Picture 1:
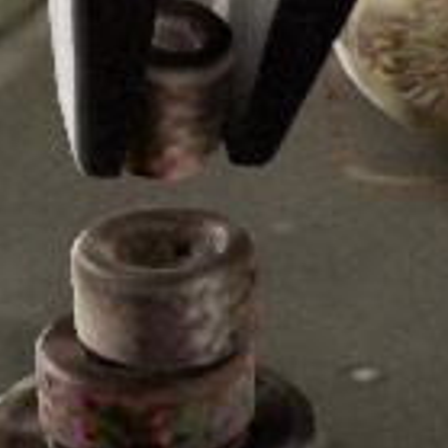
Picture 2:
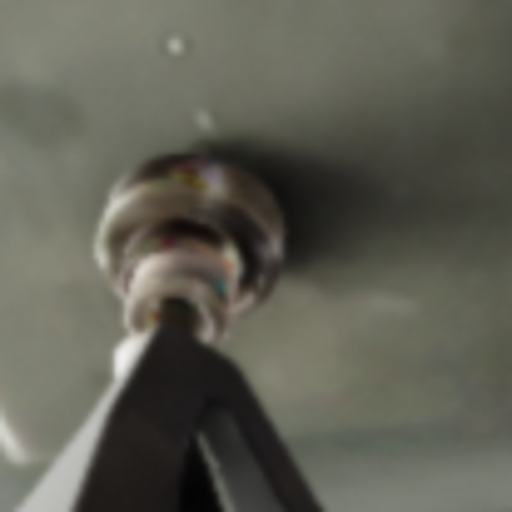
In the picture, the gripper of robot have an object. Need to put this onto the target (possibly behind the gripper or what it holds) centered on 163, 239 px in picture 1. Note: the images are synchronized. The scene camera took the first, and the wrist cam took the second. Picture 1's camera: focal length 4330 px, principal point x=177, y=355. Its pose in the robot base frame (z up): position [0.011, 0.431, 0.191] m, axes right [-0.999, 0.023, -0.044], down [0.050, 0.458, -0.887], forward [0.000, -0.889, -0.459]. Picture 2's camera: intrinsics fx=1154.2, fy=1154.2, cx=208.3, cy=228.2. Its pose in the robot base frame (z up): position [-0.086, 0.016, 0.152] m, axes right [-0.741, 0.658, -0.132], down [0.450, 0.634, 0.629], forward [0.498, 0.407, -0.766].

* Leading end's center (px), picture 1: x=154, y=144
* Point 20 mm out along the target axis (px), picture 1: x=152, y=27
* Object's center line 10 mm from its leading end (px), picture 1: x=170, y=52
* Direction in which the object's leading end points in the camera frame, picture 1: [-0.14, 0.75, 0.65]
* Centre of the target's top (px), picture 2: x=175, y=325
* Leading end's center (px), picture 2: x=152, y=352
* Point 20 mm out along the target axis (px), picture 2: x=153, y=425
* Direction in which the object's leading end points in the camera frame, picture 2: [-0.16, -0.67, 0.72]
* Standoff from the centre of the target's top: 7.9 mm
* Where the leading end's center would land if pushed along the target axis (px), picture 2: x=161, y=315
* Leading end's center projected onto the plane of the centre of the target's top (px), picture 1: x=158, y=226
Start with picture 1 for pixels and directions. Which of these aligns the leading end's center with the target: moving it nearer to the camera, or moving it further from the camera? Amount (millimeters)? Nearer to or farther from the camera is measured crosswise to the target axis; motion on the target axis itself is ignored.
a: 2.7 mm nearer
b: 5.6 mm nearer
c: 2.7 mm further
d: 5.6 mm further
a
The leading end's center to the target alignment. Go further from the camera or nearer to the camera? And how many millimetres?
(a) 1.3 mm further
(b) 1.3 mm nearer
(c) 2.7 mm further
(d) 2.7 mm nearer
d
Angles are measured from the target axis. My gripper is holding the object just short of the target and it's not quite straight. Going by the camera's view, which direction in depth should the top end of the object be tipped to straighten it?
Away from the camera
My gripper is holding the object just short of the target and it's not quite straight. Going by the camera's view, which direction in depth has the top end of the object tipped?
Toward the camera
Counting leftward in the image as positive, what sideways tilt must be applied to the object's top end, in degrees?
10°
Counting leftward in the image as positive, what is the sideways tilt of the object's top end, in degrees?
-10°
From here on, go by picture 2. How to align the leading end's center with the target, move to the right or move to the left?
Right
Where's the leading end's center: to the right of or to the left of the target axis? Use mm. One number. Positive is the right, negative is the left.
-2.4
